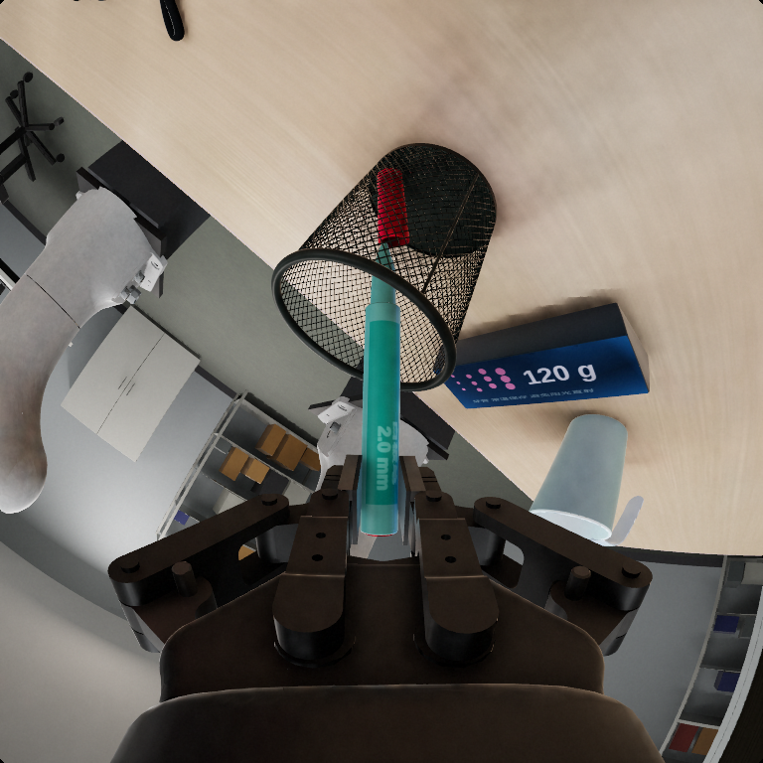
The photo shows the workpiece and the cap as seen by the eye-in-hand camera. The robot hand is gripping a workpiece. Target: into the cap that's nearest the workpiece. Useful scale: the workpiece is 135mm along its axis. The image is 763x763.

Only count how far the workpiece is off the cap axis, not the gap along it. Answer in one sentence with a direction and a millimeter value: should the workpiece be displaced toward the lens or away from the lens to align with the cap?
It should be displaced 9.8 mm away from the lens.
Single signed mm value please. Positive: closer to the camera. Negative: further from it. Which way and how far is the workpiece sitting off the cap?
9.8
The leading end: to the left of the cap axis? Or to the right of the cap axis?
left
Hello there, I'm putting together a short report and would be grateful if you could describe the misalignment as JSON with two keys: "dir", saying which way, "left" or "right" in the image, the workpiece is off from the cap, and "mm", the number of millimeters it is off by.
{"dir": "left", "mm": 4.9}
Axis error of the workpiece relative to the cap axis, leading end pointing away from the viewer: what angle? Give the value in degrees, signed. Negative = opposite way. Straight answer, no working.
8
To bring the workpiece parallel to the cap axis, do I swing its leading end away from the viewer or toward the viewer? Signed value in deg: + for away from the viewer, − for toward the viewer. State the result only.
-8
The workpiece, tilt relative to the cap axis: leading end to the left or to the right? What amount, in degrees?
right, 3°
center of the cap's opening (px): [393, 242]
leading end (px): [384, 243]
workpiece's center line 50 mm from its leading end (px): [382, 339]
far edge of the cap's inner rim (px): [394, 247]
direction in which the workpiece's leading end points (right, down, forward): [0.02, -0.98, 0.19]
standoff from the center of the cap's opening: 4.8 mm
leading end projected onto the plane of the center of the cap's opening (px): [383, 234]
